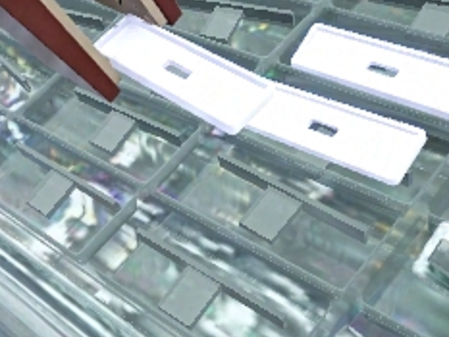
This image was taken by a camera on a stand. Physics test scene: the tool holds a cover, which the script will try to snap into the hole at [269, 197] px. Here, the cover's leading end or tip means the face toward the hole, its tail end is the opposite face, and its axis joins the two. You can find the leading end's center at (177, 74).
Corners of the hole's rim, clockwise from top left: (212, 125), (405, 209), (342, 290), (153, 187)
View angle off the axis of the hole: 36°
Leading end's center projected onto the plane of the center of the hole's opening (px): (189, 153)
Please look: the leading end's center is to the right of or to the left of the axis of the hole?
Left
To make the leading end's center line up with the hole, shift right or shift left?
Right
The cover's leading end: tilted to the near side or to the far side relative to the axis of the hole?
Far side
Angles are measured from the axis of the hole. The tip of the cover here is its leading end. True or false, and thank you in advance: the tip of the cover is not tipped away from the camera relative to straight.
False
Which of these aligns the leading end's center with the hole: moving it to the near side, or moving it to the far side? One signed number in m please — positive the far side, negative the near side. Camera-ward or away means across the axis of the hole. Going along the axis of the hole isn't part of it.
-0.0131
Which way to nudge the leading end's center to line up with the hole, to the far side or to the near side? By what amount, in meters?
Near side, 0.0131 m
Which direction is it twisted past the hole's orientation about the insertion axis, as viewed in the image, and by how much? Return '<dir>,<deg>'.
clockwise,5
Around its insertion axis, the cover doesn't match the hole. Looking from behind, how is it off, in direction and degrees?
Clockwise by 5°
